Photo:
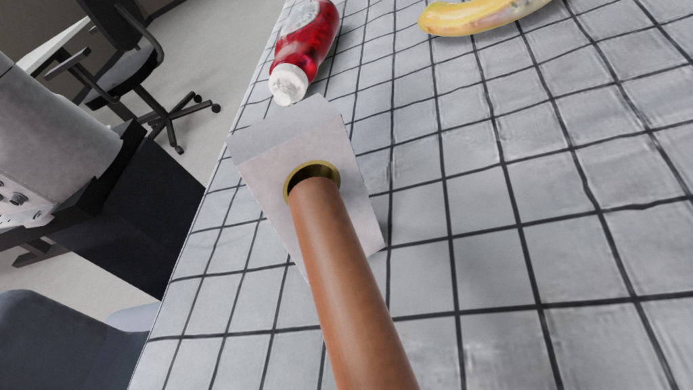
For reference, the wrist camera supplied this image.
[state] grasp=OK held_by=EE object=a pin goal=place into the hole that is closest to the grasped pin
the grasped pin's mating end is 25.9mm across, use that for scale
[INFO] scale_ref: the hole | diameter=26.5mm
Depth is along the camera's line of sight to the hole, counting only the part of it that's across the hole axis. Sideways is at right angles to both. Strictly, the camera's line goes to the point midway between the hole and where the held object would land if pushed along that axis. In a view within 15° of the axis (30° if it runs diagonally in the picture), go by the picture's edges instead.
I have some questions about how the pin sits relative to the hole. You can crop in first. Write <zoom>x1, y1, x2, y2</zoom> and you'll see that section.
<zoom>180, 100, 420, 340</zoom>
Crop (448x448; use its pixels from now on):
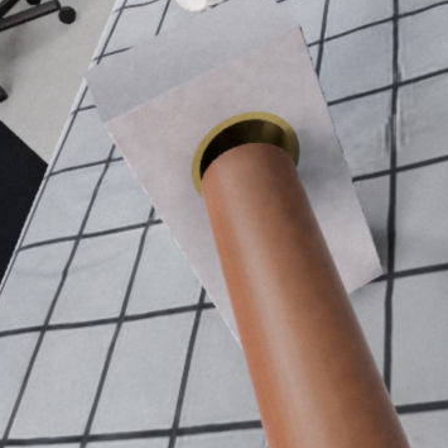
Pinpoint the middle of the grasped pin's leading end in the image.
(247, 177)
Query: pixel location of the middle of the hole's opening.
(247, 162)
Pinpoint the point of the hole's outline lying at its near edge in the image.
(225, 128)
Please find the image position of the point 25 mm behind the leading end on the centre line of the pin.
(270, 246)
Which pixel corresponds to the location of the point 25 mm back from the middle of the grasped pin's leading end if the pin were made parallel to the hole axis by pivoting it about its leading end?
(282, 232)
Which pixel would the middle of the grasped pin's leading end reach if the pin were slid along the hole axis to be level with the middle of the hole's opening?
(243, 171)
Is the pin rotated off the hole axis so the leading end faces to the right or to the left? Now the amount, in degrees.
10° right
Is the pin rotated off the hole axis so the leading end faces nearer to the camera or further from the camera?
Nearer
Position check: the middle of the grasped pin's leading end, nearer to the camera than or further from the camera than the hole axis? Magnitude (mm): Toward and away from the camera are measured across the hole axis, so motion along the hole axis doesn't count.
2.0 mm further
